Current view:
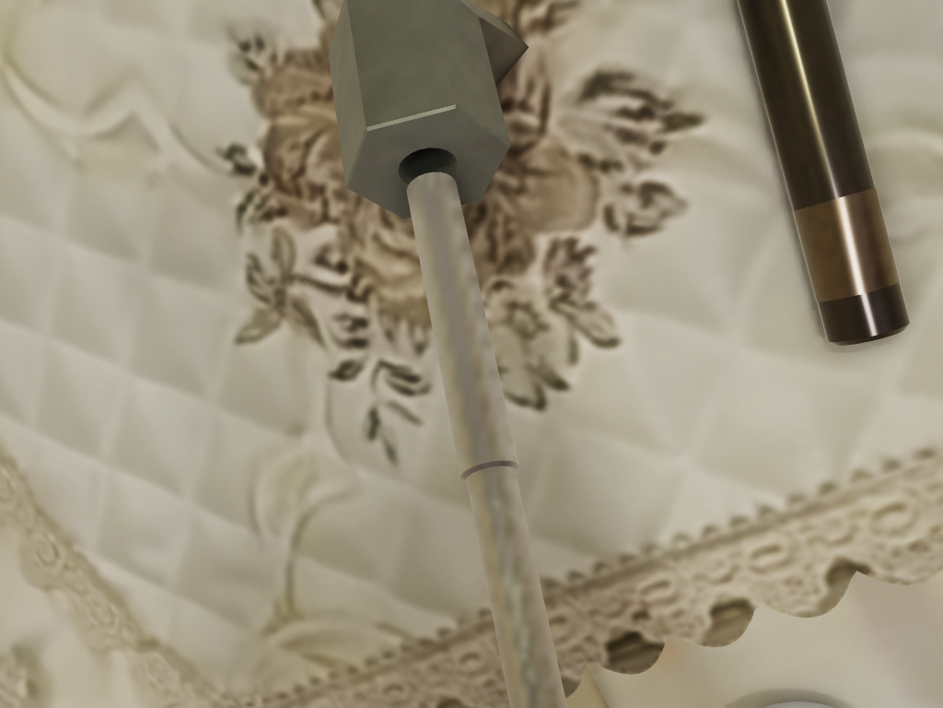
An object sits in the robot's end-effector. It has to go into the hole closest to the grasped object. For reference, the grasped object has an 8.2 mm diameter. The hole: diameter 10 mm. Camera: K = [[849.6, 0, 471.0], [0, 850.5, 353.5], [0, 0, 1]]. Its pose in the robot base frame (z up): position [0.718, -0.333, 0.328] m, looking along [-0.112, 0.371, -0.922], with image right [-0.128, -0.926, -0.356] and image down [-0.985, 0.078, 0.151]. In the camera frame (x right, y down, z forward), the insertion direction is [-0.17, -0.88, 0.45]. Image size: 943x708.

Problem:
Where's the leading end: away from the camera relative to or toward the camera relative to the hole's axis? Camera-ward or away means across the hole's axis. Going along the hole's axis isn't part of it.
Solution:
Toward
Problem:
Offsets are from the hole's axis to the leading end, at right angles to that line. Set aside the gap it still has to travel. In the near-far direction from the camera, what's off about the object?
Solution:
It's too near the camera.
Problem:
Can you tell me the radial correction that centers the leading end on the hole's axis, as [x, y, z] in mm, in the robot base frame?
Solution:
[-1.0, 0.5, -1.5]
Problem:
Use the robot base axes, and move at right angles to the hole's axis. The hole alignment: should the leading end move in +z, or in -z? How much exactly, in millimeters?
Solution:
-z, 1.5 mm
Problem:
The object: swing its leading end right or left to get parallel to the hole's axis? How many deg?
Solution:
Right, 1°
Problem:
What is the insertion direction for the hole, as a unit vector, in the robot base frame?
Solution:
[0.84, 0.26, -0.48]
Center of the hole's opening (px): (428, 168)
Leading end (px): (431, 188)
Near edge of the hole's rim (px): (424, 148)
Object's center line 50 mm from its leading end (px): (490, 475)
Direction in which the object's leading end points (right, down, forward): [-0.18, -0.87, 0.45]
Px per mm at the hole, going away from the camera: 3.8
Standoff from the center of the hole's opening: 5.8 mm
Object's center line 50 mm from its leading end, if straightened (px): (486, 476)
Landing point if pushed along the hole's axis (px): (426, 161)
